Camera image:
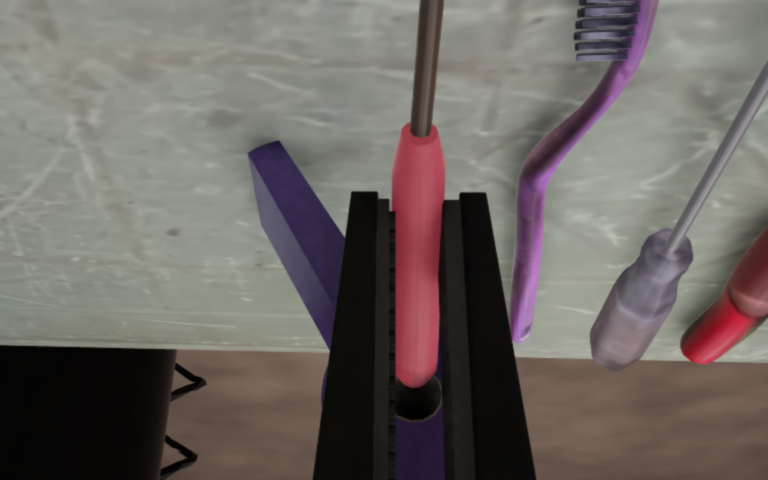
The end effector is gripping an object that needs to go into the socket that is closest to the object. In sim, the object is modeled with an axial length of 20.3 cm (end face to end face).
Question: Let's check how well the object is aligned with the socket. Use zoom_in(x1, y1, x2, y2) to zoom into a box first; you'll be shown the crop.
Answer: zoom_in(310, 260, 490, 440)
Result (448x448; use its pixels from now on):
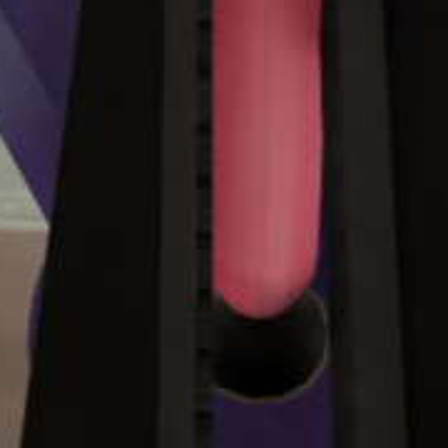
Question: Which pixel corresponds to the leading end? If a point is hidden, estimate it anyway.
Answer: (259, 285)
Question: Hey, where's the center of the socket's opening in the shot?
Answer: (257, 333)
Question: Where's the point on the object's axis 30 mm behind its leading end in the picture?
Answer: (271, 80)
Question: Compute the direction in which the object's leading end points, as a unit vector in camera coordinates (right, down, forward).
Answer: [-0.01, 0.65, 0.76]
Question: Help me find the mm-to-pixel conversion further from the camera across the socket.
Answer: 10.7
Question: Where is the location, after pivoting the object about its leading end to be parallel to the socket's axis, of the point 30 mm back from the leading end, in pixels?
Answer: (278, 138)
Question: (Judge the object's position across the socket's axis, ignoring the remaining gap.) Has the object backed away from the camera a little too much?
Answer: Yes
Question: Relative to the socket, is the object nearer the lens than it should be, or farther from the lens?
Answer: Farther
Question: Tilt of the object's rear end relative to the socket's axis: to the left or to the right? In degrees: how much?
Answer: Left, 2°
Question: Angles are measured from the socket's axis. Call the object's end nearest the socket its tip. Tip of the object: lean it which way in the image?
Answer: Left
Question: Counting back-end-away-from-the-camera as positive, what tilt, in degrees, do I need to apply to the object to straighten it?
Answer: -10 degrees
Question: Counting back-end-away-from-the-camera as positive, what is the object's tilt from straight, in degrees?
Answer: 10 degrees
